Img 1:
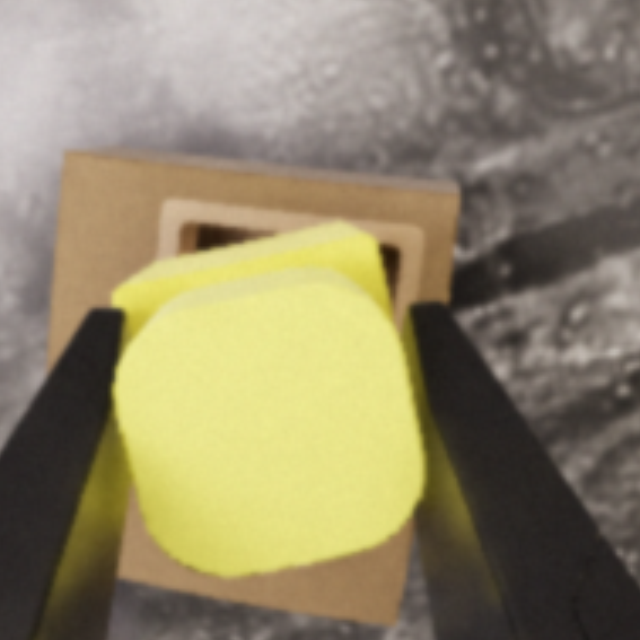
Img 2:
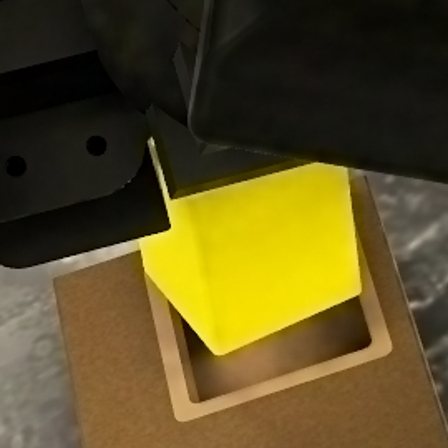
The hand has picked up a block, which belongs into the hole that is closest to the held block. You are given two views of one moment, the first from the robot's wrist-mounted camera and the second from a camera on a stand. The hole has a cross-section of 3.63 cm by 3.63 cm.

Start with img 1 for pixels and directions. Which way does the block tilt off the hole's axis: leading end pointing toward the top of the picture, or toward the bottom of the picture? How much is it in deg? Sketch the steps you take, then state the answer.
Leading end at (269, 339)
50 mm back along its center line: (270, 416)
If it were straight, that would be at (185, 446)
The difference has a component of 32.8 px toward the top of the picture
At about 8.82 px/mm, that's 32.8 / 8.82 = 3.7 mm
Its back end leans asin(3.7 / 50) = 4° that way, so its leading end points toward the bottom of the picture
Answer: 4° down

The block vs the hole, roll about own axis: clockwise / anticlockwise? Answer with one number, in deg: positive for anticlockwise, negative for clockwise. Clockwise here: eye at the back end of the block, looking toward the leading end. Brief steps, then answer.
Across its leading end, its midline runs from (170, 360) to (369, 317)
Matched to the hole, that would run from (168, 328) to (370, 349)
So it's rolled about 19° anticlockwise
Answer: 19

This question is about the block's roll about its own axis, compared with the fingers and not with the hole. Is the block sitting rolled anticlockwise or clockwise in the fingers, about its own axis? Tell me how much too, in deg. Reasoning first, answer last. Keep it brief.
Across its leading end, its midline runs from (170, 360) to (369, 317)
Square in the fingers, that would run from (168, 340) to (371, 336)
So it's rolled about 11° anticlockwise
Answer: 11° anticlockwise

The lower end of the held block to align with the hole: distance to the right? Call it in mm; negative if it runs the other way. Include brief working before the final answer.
Leading end at (269, 339), hole at (277, 342)
Gap along the axis ≈ 6.4 mm
Pushed straight in, it lands at (276, 330)
Its miss has a component of 1.0 px to the left
Scale that way ≈ 6.09 px/mm
Offset = 1.0 / 6.09 = 0.2 mm
Answer: 0.2

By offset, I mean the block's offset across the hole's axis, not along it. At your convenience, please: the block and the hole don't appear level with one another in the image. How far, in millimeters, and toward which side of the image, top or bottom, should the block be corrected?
Toward the bottom, 1.9 mm

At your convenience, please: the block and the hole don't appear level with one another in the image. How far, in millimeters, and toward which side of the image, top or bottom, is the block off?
Toward the top, 1.9 mm

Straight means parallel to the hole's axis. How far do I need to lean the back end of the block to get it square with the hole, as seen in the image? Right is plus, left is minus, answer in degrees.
-10°

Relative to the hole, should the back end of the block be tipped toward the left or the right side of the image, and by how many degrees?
Toward the left side, 10 degrees
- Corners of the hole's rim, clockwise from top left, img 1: (180, 219), (402, 245), (374, 459), (161, 426)
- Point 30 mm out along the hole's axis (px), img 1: (239, 394)
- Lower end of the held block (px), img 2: (252, 280)
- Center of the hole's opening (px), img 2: (264, 308)
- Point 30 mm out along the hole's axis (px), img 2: (221, 203)
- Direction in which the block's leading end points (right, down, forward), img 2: [0.07, 0.74, 0.67]
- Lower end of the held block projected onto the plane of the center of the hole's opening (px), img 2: (261, 302)

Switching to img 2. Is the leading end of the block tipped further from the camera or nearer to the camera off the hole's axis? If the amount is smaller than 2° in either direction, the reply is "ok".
Nearer

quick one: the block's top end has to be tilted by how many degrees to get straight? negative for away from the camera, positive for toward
+4°
